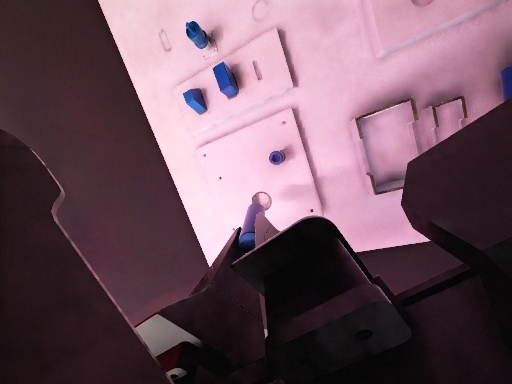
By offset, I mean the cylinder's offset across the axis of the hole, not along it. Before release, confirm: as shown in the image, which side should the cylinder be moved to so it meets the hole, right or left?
Left
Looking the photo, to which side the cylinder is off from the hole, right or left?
Right
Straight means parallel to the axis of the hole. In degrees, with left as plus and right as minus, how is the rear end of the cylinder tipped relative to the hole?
-12°
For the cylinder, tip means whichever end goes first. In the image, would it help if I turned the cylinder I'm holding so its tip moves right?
Yes
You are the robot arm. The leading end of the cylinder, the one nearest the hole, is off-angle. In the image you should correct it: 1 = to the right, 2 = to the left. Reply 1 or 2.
1
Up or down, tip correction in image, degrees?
Down 3°
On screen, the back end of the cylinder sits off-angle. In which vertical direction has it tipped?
Down
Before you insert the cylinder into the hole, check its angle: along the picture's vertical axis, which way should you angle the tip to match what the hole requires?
Down
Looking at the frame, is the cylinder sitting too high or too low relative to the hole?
Too high
